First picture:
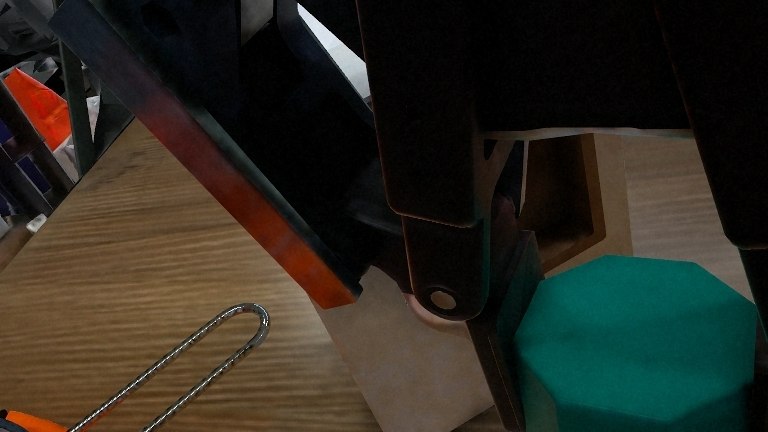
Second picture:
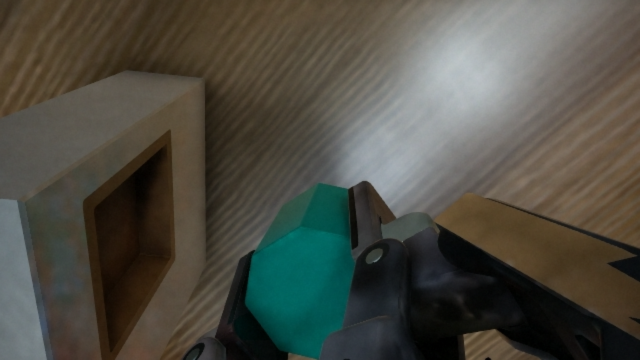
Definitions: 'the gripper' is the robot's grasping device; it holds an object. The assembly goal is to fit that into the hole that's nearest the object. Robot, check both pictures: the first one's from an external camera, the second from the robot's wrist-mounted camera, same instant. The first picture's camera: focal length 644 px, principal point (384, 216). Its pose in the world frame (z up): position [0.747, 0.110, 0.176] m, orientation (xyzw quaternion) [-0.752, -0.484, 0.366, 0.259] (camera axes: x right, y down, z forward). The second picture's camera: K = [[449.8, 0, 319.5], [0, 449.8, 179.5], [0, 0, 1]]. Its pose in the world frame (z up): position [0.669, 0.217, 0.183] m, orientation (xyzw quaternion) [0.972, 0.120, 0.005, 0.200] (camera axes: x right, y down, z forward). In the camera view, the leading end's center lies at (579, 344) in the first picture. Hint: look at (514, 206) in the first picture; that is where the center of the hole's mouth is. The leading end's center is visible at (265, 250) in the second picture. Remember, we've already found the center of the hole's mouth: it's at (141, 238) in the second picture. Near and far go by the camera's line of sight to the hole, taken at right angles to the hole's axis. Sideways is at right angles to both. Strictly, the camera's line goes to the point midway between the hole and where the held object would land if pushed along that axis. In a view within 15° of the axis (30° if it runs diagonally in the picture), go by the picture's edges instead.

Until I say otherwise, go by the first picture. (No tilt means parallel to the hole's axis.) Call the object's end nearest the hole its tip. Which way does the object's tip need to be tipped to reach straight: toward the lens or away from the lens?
Toward the lens, by 7°.
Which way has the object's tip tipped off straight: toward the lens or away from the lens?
Away from the lens, by 7°.
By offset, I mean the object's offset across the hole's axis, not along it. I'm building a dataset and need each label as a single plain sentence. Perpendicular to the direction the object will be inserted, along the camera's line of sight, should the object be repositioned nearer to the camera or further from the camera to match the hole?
It should be repositioned nearer to the camera.
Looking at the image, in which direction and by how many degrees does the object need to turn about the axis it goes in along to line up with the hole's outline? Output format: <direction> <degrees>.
counterclockwise 6
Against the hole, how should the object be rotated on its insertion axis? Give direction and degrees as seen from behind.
Anticlockwise 6°
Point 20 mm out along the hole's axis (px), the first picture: (566, 250)
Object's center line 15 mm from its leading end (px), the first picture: (623, 393)
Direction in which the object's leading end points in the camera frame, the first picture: [-0.29, -0.43, 0.85]
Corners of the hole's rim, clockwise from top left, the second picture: (93, 208), (166, 143), (171, 256), (110, 354)
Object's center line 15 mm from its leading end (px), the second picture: (312, 260)
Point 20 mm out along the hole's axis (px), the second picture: (214, 245)
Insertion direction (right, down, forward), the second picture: [-0.99, -0.10, 0.00]
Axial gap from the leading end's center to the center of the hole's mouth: 32 mm
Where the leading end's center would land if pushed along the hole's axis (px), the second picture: (160, 239)
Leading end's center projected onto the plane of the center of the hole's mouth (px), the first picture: (496, 261)
